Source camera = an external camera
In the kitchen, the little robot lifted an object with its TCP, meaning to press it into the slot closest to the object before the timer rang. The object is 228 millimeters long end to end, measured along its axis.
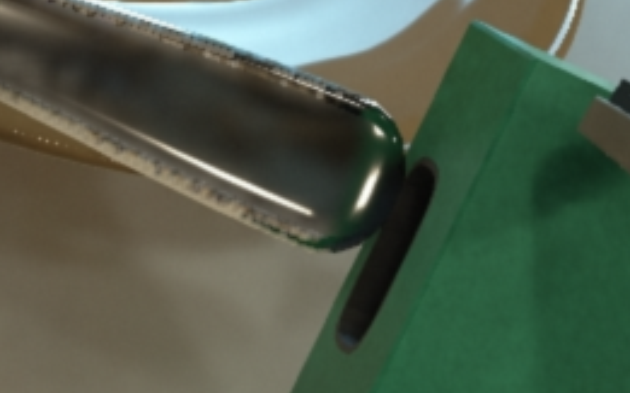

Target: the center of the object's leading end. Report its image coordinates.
(392,197)
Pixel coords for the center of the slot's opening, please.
(387,255)
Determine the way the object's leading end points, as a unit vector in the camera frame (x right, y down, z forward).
[0.86, 0.39, 0.33]
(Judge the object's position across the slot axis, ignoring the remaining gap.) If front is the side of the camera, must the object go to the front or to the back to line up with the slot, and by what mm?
To the front, 3.1 mm.
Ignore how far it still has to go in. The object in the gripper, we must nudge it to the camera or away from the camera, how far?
To the camera, 3.1 mm.
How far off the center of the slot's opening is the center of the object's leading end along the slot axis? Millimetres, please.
0.9 mm
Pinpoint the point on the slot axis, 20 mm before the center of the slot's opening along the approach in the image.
(238,193)
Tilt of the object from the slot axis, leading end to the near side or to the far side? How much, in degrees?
0°
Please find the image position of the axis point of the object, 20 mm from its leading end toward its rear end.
(244,135)
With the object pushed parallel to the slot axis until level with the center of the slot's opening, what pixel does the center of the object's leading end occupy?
(399,200)
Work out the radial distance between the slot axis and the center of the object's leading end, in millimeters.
7.3 mm
